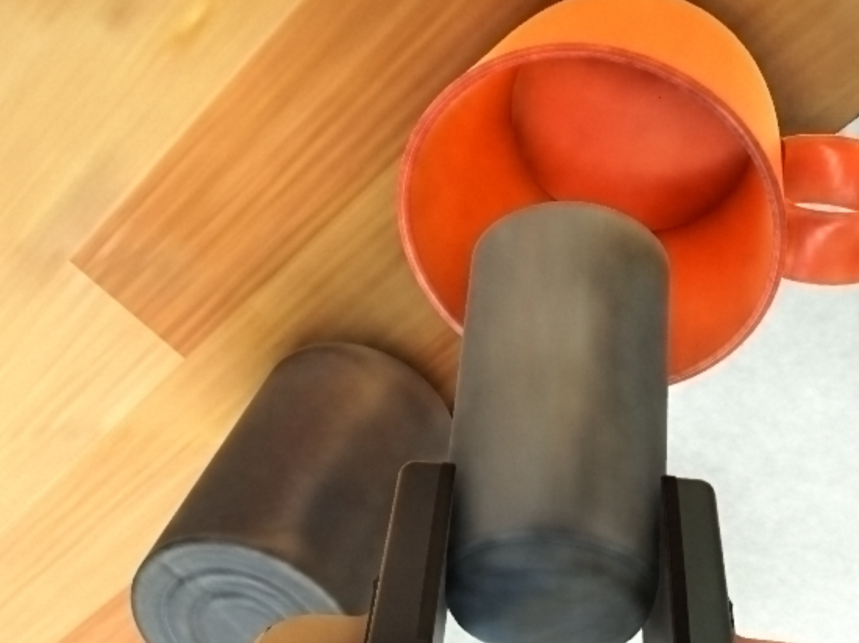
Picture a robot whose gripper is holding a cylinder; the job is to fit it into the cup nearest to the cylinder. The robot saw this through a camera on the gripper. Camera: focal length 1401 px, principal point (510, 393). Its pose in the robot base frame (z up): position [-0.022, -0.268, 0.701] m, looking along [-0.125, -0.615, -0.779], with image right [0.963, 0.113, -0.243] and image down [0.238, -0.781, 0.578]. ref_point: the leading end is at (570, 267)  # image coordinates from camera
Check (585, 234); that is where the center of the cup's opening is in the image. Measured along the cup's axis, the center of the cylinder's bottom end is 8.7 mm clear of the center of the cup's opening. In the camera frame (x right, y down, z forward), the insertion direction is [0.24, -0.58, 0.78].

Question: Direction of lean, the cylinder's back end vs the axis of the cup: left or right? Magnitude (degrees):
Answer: Right, 14°

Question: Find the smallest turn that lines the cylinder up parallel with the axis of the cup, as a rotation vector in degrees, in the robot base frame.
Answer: [-16, -11, 0]

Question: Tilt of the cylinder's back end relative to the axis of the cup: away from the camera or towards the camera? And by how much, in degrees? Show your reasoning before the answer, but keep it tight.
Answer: Leading end at (570, 267)
50 mm back along its center line: (549, 578)
If it were straight, that would be at (478, 489)
The difference has a component of 72.6 px away from the camera
At about 6.12 px/mm, that's 72.6 / 6.12 = 11.9 mm
Its back end leans asin(11.9 / 50) = 14° that way, so its leading end points towards the camera
Answer: Away, 14°

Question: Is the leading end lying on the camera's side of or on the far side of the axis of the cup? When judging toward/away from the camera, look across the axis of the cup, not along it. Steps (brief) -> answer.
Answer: Leading end at (570, 267), cup at (585, 234)
Gap along the axis ≈ 8.7 mm
Pushed straight in, it lands at (583, 237)
Its miss has a component of 3.6 px away from the camera
Scale that way ≈ 5.83 px/mm
Offset = 3.6 / 5.83 = 0.6 mm
Answer: Far side

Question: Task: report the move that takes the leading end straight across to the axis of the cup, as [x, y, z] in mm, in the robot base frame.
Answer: [0.2, 0.6, 0.0]

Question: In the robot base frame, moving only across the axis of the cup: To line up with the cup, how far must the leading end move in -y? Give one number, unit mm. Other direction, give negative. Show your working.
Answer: Move right ≈ 0.1 mm, along [0.98, -0.19, 0.00]
Move away from the camera ≈ -0.6 mm, along [-0.19, -0.98, 0.00]
y: 0.1 × -0.19 + -0.6 × -0.98 = 0.6 mm
Answer: -0.6

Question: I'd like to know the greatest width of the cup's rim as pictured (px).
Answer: 371 px

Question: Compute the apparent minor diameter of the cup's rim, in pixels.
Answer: 318 px

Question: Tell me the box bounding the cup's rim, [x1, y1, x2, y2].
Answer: [408, 58, 772, 386]

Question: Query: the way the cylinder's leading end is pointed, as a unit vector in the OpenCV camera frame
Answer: [0.08, -0.81, 0.59]

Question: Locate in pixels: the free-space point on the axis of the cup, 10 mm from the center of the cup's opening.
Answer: (570, 269)

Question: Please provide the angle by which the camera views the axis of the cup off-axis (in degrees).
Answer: 32°
